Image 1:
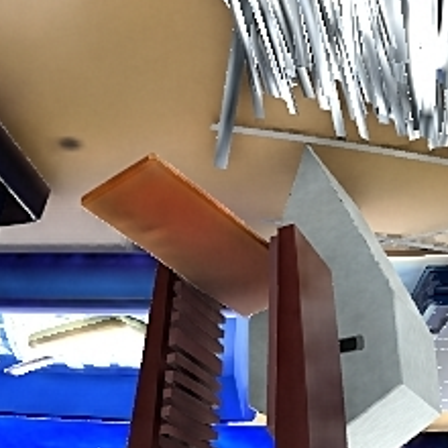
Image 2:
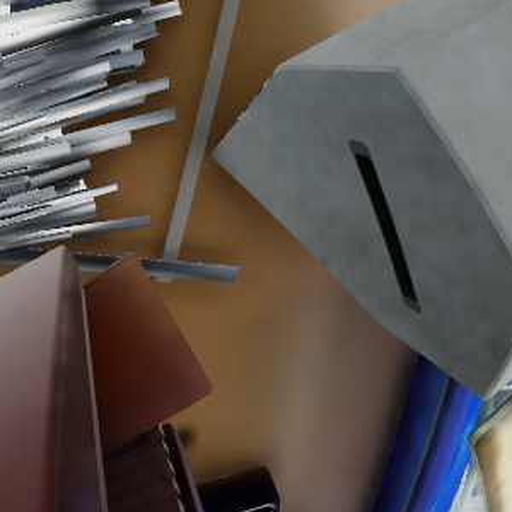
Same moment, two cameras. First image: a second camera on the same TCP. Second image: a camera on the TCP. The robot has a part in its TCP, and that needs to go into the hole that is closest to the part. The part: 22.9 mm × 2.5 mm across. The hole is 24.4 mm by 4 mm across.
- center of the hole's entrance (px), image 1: [319, 350]
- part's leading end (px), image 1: [281, 299]
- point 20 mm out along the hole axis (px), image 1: [290, 330]
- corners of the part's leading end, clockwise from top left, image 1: [243, 311], [319, 278], [321, 286], [244, 319]
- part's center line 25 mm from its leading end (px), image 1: [230, 262]
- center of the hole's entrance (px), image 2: [388, 231]
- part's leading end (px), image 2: [176, 322]
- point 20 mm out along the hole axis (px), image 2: [274, 307]
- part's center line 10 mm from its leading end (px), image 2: [112, 360]
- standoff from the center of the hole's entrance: 32 mm
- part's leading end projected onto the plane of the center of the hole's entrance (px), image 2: [366, 203]
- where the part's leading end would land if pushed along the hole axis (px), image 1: [329, 335]
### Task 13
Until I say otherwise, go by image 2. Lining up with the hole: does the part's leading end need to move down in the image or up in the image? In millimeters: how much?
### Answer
down, 5 mm
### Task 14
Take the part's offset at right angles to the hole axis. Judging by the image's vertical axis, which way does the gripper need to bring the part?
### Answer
Down
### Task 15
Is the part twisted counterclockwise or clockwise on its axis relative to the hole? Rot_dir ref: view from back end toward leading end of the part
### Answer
counterclockwise
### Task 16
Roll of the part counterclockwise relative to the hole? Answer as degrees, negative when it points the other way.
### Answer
10
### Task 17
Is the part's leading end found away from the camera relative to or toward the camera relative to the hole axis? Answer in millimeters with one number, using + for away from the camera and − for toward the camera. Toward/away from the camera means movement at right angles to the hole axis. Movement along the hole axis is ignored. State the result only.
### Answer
2
